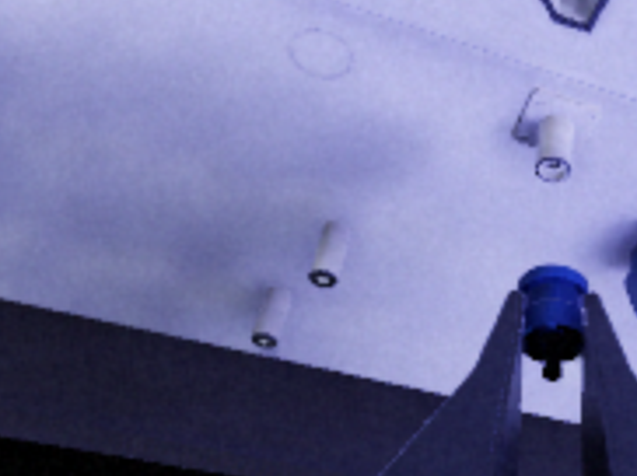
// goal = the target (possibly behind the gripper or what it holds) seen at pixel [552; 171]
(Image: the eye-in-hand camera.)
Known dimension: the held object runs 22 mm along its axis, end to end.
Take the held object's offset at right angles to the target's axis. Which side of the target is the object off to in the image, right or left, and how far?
Right, 1.6 mm
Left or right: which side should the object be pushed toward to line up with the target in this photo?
left
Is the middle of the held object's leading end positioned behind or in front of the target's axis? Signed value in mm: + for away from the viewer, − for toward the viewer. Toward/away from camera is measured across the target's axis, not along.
-1.6
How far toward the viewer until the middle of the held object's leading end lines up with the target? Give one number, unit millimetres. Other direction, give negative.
-1.6
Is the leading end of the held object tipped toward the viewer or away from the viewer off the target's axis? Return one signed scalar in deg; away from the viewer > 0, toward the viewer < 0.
2.0
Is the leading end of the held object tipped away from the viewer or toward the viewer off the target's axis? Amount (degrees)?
Away, 2.0°
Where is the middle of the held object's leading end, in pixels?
(553, 285)
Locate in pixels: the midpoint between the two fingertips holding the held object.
(556, 316)
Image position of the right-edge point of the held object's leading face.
(588, 286)
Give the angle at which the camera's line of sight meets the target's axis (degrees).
46.3°
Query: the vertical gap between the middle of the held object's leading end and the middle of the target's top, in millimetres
33.9 mm
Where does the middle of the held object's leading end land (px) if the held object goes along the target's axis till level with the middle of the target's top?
(560, 166)
